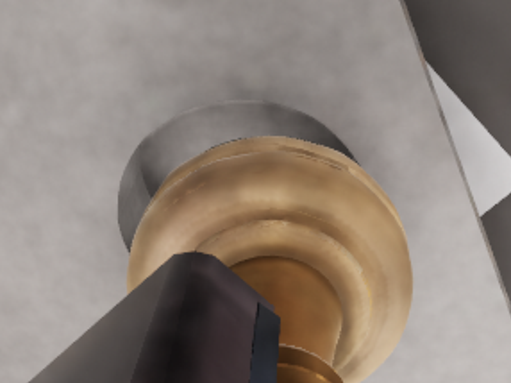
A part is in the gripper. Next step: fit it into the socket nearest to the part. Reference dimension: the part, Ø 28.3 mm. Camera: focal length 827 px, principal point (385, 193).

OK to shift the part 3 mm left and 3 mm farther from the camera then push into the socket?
Yes. It's already straight, so go ahead.
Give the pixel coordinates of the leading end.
(274, 253)
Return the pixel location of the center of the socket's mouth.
(247, 217)
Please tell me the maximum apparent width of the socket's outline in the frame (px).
255 px
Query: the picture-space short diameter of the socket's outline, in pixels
221 px
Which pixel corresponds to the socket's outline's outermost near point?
(256, 97)
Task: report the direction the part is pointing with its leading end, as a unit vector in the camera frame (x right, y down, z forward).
[-0.09, -0.41, 0.91]
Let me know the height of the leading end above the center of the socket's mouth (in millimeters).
14 mm
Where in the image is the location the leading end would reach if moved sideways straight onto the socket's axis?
(241, 277)
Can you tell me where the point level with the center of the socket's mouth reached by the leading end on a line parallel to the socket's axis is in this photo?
(276, 196)
